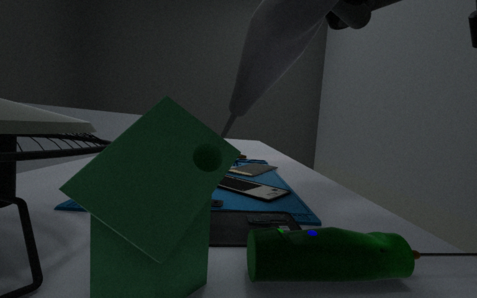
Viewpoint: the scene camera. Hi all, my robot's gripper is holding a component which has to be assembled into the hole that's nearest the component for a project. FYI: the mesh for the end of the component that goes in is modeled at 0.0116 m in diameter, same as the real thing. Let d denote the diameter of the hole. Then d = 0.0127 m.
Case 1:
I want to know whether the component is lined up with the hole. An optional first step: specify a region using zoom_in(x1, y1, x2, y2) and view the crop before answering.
zoom_in(140, 50, 280, 190)
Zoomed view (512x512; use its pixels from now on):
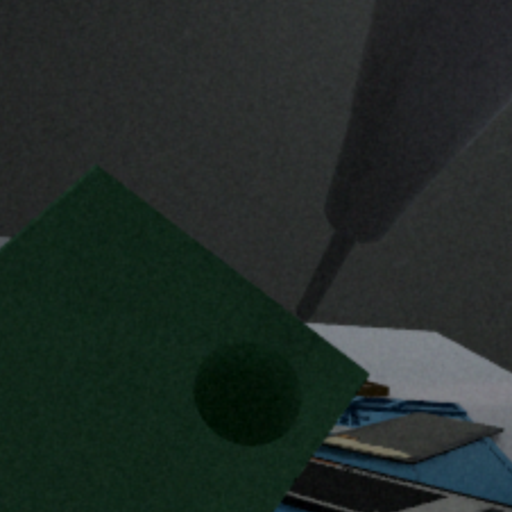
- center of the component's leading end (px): [304, 312]
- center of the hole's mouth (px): [248, 392]
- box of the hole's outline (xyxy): [193, 342, 301, 445]
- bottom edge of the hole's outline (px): [245, 445]
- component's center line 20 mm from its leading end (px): [366, 197]
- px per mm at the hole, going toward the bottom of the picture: 8.1
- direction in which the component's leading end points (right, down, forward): [-0.32, 0.45, 0.83]

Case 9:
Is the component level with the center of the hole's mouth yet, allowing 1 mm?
no
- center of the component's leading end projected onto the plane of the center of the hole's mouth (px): [275, 356]

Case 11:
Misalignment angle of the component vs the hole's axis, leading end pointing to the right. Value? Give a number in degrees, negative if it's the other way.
1

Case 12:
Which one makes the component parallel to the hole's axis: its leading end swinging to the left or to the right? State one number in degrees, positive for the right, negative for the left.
-1

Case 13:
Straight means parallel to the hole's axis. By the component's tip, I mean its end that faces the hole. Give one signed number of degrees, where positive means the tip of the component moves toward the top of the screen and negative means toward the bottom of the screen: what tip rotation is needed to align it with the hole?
4

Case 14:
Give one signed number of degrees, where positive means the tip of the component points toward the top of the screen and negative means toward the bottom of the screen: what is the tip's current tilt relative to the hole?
-4

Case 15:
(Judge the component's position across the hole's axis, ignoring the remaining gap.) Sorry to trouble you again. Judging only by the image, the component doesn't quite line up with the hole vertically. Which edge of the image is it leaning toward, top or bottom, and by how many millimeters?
Top, 5.0 mm

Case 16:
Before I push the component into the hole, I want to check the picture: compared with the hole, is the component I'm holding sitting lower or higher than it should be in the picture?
higher
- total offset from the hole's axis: 0.58 cm
